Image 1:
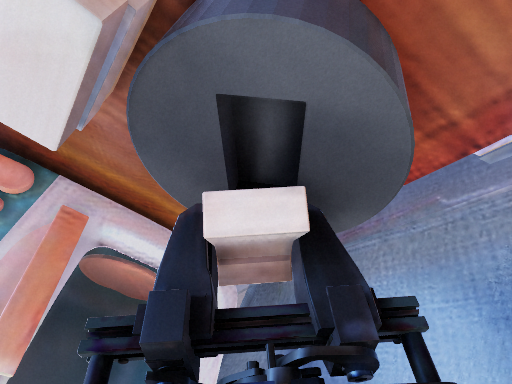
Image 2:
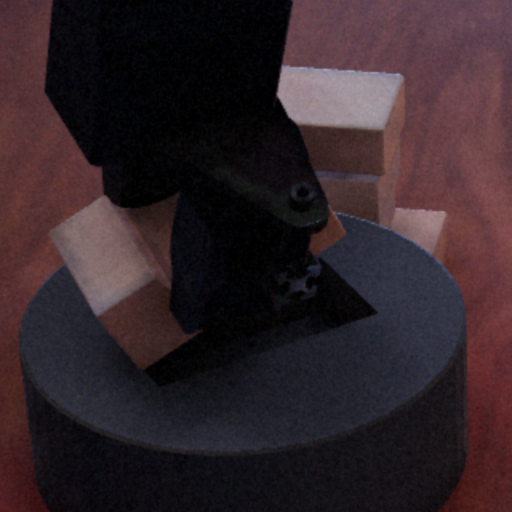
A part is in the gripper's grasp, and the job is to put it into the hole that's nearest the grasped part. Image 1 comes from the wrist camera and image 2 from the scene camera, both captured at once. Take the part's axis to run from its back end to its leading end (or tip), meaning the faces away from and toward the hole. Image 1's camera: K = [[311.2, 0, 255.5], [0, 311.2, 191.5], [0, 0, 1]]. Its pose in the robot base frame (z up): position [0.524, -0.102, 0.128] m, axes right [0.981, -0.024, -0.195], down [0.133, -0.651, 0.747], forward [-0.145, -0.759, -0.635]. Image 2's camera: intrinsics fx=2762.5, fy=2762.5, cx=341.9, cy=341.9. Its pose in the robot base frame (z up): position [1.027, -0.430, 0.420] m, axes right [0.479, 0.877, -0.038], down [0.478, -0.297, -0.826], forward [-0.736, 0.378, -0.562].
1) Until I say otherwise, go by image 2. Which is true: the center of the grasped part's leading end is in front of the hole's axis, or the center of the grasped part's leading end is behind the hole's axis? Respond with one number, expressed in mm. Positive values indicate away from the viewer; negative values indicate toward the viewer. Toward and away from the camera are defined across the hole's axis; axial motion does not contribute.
-2.2
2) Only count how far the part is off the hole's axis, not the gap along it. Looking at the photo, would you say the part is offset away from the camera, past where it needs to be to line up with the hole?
No
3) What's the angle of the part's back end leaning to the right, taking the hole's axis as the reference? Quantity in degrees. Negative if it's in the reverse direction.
-18
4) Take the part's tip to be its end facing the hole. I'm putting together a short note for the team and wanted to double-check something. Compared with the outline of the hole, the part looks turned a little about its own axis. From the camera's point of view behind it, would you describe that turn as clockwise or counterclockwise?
Clockwise
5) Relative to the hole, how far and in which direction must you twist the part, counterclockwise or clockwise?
Twist it 5° counterclockwise.
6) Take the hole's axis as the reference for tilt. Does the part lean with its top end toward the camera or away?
toward
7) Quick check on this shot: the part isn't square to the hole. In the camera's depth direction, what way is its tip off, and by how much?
Away from the camera, 25°
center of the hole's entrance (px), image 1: (261,163)
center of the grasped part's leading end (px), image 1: (251,208)
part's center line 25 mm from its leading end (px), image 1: (256,276)
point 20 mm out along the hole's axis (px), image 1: (250,201)
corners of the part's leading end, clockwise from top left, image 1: (201,191), (305,185), (281,218), (219,222)
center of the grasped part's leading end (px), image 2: (218,262)
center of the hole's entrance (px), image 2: (242,320)
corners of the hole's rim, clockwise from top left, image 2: (105,327), (320,257), (378,313), (158,387)
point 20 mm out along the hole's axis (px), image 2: (237,252)
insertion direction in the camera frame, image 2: [0.04, 0.83, 0.56]
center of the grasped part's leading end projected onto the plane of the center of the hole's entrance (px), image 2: (223,326)
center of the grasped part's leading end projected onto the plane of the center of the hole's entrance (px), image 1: (261,172)
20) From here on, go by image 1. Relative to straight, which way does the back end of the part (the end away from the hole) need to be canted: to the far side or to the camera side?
Camera side
